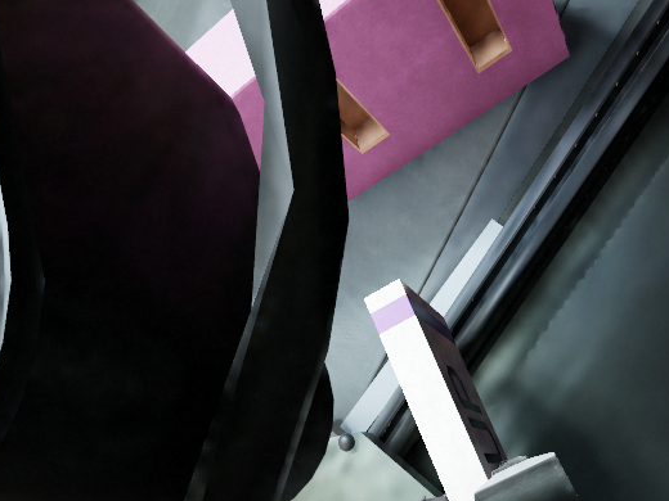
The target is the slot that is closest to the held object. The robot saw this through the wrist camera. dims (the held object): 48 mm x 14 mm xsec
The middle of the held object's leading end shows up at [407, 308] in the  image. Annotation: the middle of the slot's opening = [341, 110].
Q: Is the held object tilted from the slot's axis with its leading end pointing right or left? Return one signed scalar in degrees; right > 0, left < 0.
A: -4.5
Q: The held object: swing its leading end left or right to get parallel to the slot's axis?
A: Right
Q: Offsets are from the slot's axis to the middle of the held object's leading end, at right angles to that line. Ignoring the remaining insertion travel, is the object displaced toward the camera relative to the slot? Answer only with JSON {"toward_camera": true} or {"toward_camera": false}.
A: {"toward_camera": true}
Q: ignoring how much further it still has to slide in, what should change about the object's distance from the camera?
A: make it farther
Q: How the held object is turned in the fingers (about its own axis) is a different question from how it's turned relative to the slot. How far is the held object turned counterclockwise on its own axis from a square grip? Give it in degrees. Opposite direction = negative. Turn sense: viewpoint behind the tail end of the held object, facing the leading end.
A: +0.1
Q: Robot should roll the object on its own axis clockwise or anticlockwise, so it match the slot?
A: anticlockwise
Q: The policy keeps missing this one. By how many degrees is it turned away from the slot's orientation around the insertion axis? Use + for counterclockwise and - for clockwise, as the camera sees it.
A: -7.5°
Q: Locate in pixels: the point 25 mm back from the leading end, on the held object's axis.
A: [433, 367]
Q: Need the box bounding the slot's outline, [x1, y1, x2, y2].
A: [288, 61, 386, 150]
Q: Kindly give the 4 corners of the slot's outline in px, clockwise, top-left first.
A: [288, 84], [317, 61], [386, 132], [360, 150]
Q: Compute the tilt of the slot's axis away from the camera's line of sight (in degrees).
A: 46.7 degrees
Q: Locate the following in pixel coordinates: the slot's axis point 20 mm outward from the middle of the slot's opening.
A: [354, 149]
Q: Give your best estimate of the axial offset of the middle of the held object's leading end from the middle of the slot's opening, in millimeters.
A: 98.2 mm
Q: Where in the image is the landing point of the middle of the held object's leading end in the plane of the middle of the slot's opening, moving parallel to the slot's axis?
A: [335, 97]
